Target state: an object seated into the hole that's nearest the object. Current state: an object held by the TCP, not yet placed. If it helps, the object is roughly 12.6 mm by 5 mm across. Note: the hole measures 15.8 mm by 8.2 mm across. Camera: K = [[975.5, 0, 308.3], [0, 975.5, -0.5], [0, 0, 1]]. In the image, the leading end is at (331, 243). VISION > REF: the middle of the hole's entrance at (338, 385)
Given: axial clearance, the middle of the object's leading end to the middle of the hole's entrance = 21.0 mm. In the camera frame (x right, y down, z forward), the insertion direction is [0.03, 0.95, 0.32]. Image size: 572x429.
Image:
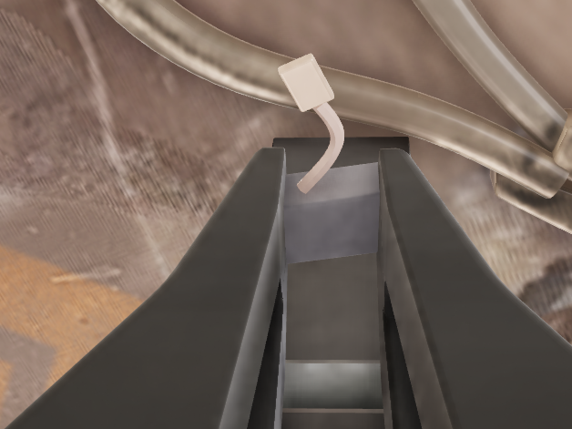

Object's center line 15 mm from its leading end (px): (328, 152)
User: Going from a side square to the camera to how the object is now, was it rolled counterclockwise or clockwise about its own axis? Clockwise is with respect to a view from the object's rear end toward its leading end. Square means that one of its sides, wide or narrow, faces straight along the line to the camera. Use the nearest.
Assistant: Counterclockwise
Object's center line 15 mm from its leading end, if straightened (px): (328, 130)
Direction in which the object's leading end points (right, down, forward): [0.04, 0.81, 0.58]
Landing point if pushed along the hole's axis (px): (336, 387)
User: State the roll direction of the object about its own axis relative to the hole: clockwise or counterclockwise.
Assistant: Counterclockwise
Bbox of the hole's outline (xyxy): [273, 363, 402, 409]
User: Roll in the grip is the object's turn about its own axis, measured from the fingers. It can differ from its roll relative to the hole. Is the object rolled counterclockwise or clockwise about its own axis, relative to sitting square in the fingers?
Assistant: Counterclockwise
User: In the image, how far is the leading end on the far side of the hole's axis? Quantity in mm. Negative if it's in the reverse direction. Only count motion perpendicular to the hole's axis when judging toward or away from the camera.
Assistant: -0.3
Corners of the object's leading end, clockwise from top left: (278, 234), (378, 220), (386, 252), (283, 267)
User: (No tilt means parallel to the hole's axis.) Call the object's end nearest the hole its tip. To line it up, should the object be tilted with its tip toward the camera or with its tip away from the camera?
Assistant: Tilt it 17° with its tip toward the camera.
